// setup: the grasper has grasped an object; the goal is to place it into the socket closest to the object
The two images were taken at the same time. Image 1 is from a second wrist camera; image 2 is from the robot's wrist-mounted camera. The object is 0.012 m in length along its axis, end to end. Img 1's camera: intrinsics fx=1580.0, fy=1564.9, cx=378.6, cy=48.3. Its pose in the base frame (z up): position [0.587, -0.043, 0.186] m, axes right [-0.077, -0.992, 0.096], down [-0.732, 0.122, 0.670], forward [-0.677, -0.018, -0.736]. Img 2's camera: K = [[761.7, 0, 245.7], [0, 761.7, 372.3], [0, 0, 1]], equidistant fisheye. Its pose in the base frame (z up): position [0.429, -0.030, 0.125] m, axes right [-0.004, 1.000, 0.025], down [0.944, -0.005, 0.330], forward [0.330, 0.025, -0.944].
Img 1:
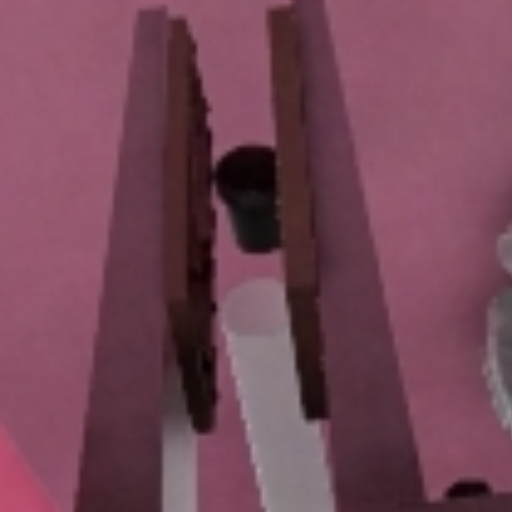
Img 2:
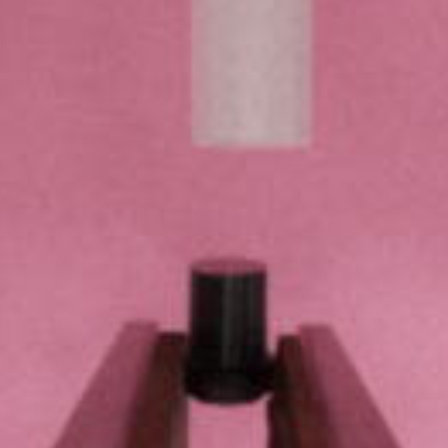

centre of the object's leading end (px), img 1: (261, 233)
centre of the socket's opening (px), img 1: (259, 308)
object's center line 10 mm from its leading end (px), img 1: (251, 176)
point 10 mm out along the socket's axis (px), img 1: (248, 254)
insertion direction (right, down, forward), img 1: [0.08, 0.75, 0.65]
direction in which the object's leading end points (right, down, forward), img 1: [0.07, 0.75, 0.66]
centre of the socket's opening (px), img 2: (250, 143)
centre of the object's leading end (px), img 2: (228, 265)
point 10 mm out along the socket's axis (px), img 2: (250, 262)
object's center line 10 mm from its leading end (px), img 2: (227, 372)
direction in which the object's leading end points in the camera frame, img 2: [0.01, -0.93, -0.36]
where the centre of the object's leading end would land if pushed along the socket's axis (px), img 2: (228, 141)
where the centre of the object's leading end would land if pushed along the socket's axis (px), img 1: (272, 291)

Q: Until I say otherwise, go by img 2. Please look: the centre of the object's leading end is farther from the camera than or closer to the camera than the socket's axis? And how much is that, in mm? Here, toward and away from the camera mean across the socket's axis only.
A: farther, 2.4 mm

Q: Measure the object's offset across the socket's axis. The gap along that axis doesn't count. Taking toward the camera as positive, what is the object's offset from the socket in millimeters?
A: -2.4 mm

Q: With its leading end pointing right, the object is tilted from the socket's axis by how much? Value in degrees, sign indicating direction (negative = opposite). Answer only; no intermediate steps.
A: 0

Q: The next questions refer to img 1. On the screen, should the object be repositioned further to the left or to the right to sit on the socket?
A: It should be repositioned further to the left.
